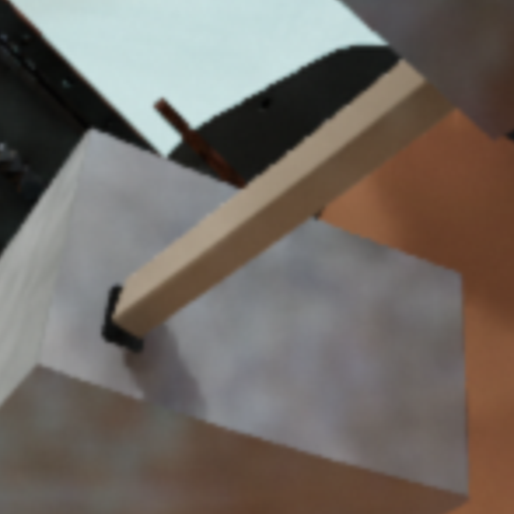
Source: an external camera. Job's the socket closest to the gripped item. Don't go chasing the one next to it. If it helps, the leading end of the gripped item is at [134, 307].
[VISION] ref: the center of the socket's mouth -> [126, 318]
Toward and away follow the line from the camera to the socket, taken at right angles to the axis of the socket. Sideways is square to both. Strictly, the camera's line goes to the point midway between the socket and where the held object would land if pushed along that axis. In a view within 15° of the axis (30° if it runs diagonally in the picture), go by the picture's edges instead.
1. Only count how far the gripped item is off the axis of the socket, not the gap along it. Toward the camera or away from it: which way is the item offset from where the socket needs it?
Away
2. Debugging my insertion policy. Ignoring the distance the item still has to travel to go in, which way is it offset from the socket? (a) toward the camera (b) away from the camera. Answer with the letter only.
b
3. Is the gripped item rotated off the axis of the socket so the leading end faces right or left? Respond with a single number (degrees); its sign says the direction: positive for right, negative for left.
-7
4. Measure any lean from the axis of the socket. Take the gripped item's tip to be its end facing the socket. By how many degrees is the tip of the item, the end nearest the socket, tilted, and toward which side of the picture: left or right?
7° to the left
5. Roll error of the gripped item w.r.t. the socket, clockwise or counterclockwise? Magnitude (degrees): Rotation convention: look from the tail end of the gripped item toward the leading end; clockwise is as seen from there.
clockwise, 8°
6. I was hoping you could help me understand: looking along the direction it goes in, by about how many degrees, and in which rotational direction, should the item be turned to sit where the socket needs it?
8° counterclockwise
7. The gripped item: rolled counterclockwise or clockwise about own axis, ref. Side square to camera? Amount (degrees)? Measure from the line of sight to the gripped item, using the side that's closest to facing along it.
counterclockwise, 27°
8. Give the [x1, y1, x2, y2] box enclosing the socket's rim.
[100, 282, 151, 354]
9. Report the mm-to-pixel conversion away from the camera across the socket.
9.6
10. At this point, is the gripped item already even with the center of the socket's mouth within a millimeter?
yes
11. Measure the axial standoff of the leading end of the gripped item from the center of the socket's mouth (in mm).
0.5 mm
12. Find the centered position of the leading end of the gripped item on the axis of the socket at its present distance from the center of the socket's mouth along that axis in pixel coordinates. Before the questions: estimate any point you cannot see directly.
[129, 315]
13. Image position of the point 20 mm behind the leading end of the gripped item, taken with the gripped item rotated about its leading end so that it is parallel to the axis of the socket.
[250, 181]
